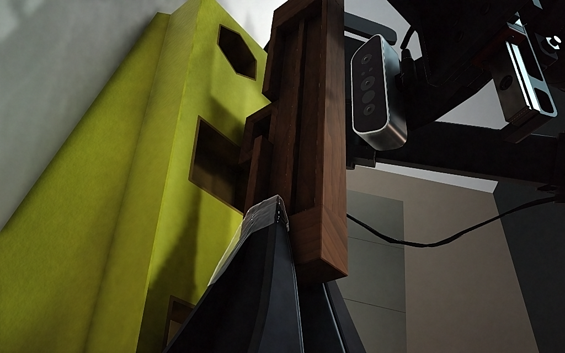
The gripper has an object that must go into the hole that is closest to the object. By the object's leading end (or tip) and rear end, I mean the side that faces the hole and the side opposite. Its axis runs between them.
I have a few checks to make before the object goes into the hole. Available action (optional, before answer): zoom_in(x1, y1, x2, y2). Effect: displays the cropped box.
zoom_in(130, 0, 400, 270)
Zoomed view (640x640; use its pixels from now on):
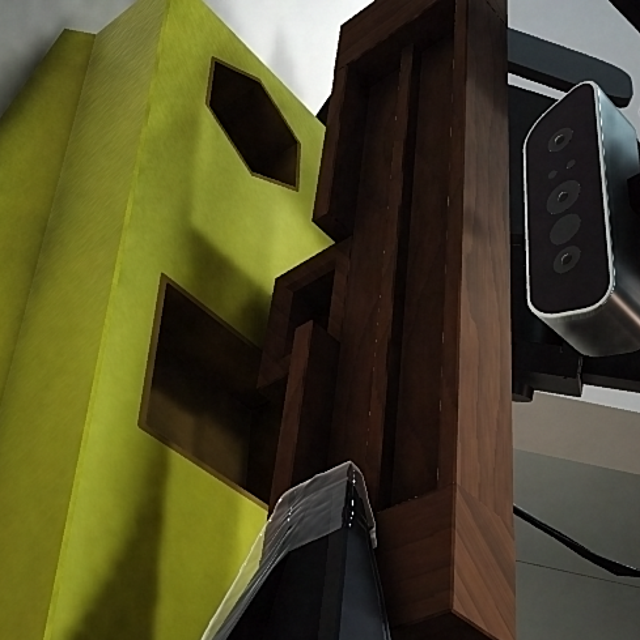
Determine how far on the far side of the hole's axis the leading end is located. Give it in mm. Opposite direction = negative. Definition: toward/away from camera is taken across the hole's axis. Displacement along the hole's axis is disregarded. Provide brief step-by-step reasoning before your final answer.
Leading end at (323, 377), hole at (231, 402)
Gap along the axis ≈ 3.4 mm
Pushed straight in, it lands at (309, 384)
Its miss has a component of 77.3 px away from the camera
Scale that way ≈ 2.92 px/mm
Offset = 77.3 / 2.92 = 26.5 mm
So: 26.5
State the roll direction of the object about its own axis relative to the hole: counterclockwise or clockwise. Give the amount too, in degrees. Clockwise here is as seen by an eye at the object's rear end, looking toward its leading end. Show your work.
Across its leading end, its midline runs from (265, 331) to (376, 419)
Matched to the hole, that would run from (264, 334) to (376, 417)
So it's rolled about 2° clockwise
So: 2° clockwise
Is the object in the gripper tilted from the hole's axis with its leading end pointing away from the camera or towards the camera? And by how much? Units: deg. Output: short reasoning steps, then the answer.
If it were straight, the object would be seen about 61° from end-on
It's seen about 56° from end-on
Its rear end leans 61 - 56 = 5° towards the camera, so its leading end points away from the camera
So: 5° away
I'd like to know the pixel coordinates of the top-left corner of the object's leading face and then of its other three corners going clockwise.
(274, 277), (381, 366), (371, 477), (254, 390)
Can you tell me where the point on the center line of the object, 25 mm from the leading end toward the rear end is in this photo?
(426, 325)
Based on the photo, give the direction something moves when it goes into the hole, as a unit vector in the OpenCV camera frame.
[-0.79, 0.39, 0.48]
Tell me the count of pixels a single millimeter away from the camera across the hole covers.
3.3
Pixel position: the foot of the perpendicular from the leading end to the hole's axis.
(245, 394)
